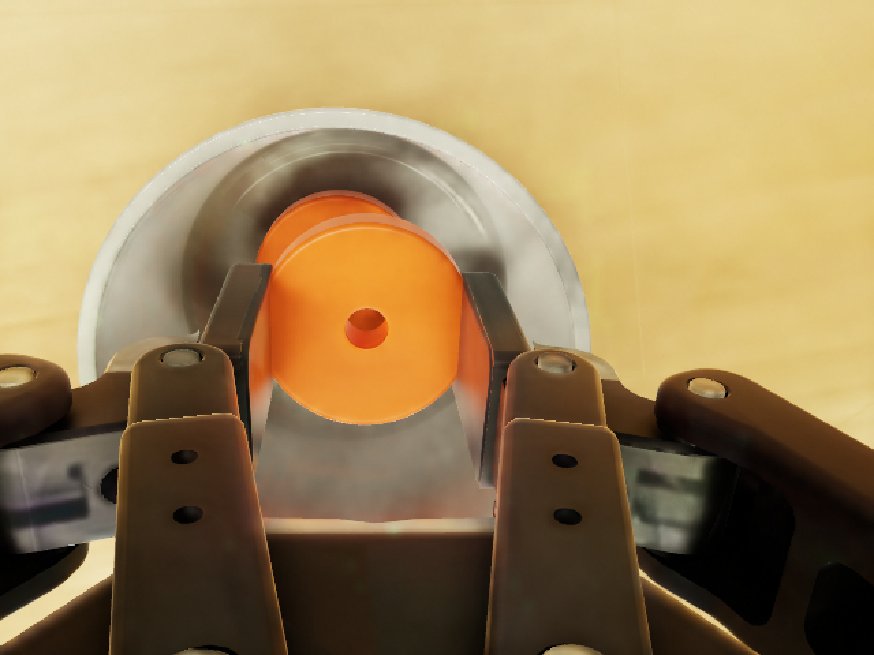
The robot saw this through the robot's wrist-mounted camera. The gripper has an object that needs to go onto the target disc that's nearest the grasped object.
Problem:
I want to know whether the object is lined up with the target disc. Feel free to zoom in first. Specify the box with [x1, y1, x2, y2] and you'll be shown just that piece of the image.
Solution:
[160, 80, 520, 440]
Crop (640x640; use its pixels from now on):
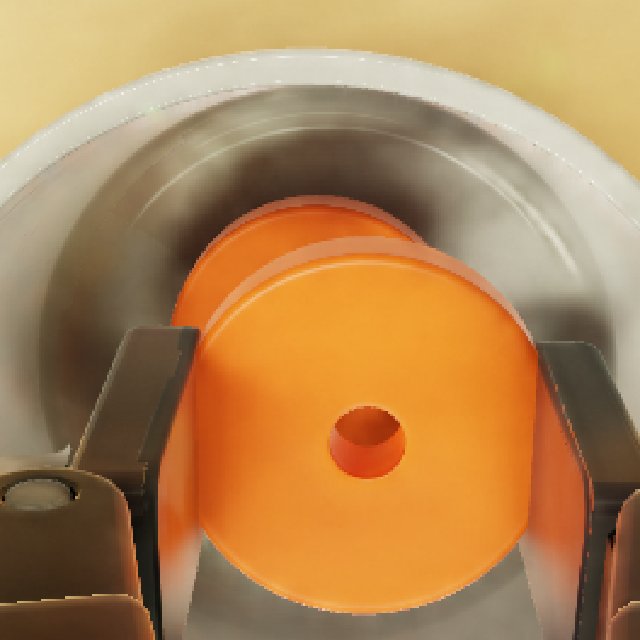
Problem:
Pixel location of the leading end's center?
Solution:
(367, 412)
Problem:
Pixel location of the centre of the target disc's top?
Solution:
(318, 356)
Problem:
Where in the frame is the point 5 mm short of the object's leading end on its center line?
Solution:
(367, 427)
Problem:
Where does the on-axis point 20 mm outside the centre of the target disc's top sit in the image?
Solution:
(312, 402)
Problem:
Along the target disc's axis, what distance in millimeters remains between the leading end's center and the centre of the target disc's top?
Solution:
Unclear from nearly end-on: probably 19 to 39 mm. A side view would help.
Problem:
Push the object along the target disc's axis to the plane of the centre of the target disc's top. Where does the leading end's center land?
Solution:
(368, 334)
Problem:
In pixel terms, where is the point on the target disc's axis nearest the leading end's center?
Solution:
(307, 437)
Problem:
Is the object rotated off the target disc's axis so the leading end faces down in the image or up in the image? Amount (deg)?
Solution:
Up, 1°
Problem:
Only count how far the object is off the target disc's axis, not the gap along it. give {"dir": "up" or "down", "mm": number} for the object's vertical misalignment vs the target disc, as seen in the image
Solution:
{"dir": "up", "mm": 2.6}
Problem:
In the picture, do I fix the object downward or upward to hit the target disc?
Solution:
Fix it downward in the picture.
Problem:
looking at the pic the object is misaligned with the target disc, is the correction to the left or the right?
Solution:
to the left
